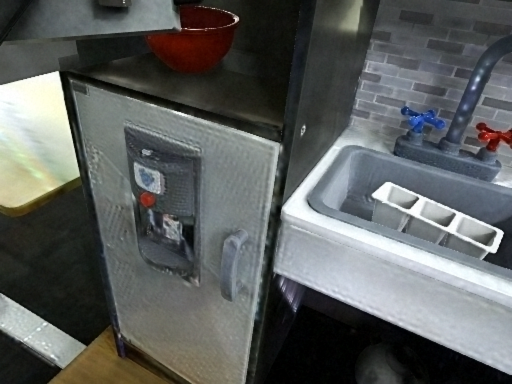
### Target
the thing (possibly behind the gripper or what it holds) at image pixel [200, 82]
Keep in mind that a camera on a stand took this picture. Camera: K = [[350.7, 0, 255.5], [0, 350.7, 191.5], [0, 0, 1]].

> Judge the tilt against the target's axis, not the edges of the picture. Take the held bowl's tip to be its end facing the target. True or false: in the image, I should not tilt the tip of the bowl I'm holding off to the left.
False
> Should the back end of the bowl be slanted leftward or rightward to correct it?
It should be slanted rightward.
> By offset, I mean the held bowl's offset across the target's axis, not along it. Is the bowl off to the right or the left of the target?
It's off to the left.
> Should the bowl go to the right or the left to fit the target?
It should go to the right.
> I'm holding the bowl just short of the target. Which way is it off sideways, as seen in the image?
Left.
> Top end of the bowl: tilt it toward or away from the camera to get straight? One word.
away
